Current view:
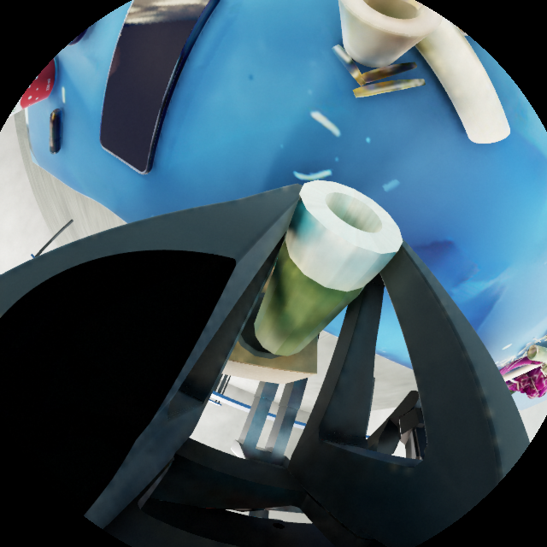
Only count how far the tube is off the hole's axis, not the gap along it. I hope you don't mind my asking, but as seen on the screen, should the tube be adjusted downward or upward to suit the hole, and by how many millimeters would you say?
Upward, 2.3 mm
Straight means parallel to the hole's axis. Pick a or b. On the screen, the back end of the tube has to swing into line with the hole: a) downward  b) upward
a
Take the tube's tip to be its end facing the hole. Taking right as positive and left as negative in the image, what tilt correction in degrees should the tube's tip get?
-7°
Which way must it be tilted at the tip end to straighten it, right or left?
left
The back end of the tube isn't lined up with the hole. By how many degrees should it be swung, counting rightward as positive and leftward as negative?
+7°
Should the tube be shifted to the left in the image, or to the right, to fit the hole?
It should be shifted to the left.
